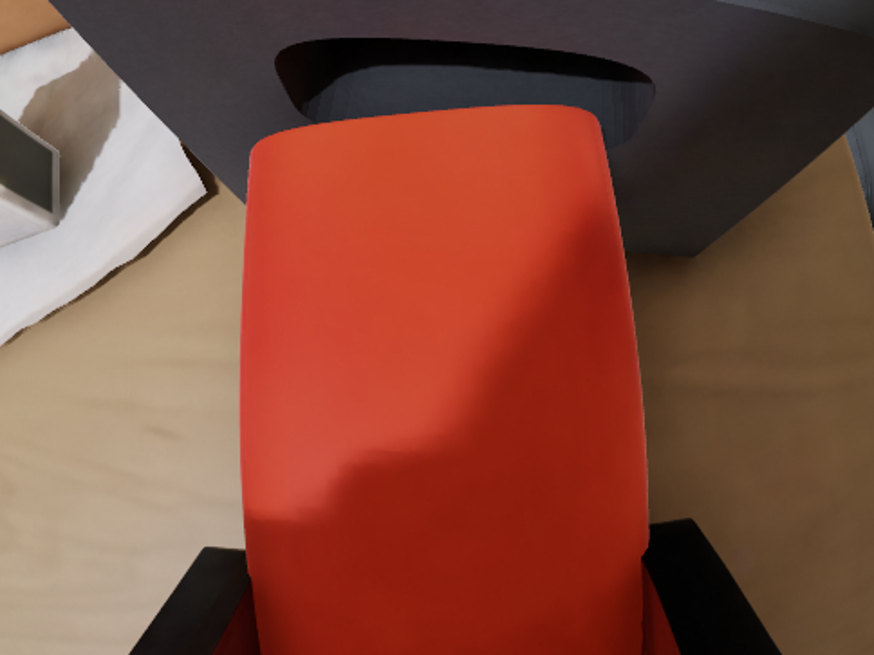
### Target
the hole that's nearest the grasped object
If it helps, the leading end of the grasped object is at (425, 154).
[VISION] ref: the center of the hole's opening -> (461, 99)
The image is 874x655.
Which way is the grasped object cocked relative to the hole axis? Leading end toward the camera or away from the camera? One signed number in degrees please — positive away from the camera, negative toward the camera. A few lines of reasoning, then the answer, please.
If it were straight, the grasped object would be seen about 65° from end-on
It's seen about 62° from end-on
Its tail end leans 65 - 62 = 3° toward the camera, so its leading end points away from the camera
Answer: 3
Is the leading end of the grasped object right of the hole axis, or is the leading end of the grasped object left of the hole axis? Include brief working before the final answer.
Leading end at (425, 154), hole at (461, 99)
Gap along the axis ≈ 4.7 mm
Pushed straight in, it lands at (430, 120)
Its miss has a component of 28.5 px left
Scale that way ≈ 8.52 px/mm
Offset = 28.5 / 8.52 = 3.3 mm
Answer: left
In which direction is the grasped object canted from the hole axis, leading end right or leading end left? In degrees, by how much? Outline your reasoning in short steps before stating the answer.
Leading end at (425, 154)
50 mm back along its center line: (452, 599)
If it were straight, that would be at (368, 588)
The difference has a component of 83.2 px right
At about 9.55 px/mm, that's 83.2 / 9.55 = 8.7 mm
Its tail end leans asin(8.7 / 50) = 10° that way, so its leading end points left
Answer: 10° left
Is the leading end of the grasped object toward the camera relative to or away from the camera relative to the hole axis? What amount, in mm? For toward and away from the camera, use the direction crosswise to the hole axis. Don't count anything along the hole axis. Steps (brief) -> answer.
Leading end at (425, 154), hole at (461, 99)
Gap along the axis ≈ 4.7 mm
Pushed straight in, it lands at (430, 120)
Its miss has a component of 25.2 px away from the camera
Scale that way ≈ 4.12 px/mm
Offset = 25.2 / 4.12 = 6.1 mm
Answer: 6.1 mm away
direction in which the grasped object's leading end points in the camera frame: [-0.06, -0.94, 0.35]
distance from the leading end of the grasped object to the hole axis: 7.0 mm
